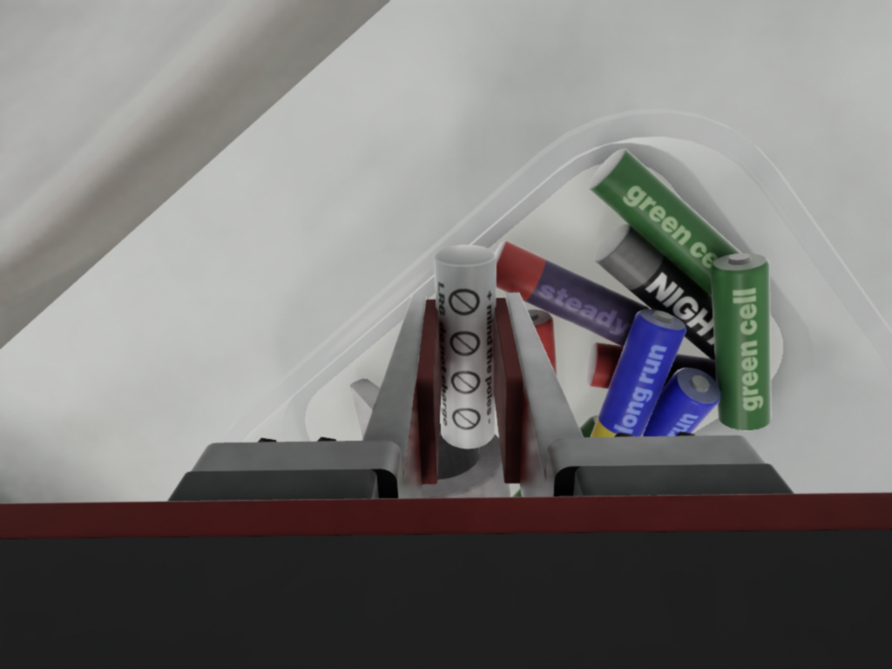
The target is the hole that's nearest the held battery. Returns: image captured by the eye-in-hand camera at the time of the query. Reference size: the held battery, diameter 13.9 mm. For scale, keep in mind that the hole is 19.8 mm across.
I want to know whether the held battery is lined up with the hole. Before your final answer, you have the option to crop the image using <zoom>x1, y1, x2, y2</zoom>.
<zoom>360, 230, 630, 500</zoom>
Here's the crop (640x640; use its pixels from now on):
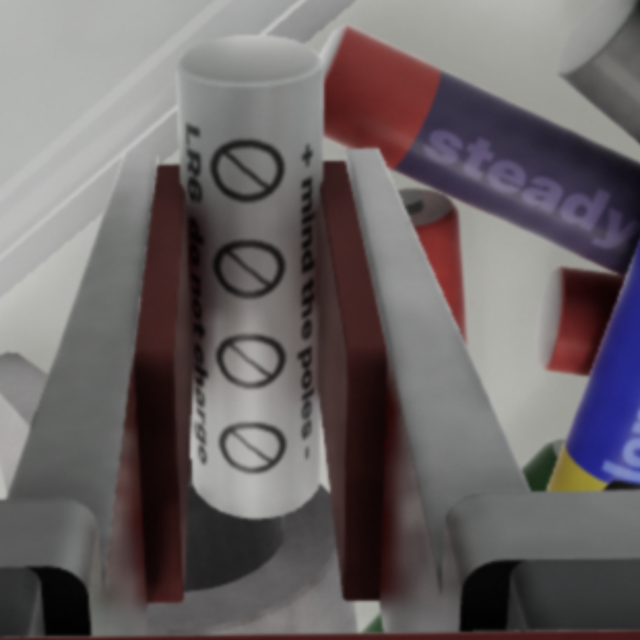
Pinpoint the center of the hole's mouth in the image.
(197, 534)
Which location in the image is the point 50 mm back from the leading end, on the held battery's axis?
(249, 57)
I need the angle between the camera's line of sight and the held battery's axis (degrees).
54°
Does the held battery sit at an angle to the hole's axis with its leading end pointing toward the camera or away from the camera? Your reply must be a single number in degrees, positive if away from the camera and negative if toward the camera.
3
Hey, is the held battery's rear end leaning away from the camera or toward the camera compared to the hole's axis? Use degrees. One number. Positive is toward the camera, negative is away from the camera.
3
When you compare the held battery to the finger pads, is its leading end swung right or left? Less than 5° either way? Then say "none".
none
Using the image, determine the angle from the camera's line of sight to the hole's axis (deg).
55°
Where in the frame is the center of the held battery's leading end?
(256, 494)
